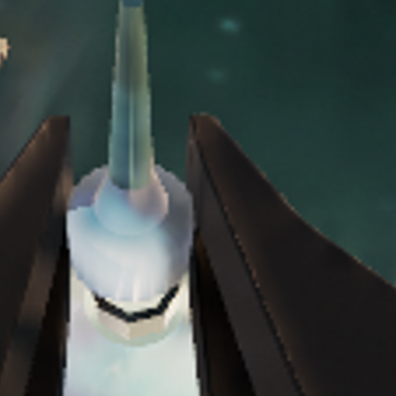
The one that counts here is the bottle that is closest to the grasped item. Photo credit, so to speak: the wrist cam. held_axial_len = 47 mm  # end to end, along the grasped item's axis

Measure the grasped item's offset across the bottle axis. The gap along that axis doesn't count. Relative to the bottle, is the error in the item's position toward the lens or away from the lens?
Away from the lens
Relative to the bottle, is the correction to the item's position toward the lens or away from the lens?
Toward the lens
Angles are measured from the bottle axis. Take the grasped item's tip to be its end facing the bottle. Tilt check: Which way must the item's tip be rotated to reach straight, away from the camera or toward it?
The tip must be rotated 7.8° away from the camera.
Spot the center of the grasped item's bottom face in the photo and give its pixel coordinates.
(130, 250)
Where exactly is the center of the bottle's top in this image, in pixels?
(134, 280)
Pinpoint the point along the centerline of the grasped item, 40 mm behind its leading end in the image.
(130, 47)
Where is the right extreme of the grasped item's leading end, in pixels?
(192, 247)
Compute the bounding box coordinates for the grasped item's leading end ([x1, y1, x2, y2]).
[67, 199, 192, 304]
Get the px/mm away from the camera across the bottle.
6.9
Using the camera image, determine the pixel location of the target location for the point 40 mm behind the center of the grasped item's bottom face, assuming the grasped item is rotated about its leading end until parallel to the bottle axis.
(121, 93)
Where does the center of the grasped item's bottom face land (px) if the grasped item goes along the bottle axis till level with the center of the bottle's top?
(130, 258)
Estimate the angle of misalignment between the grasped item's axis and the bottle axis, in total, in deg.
8.0°
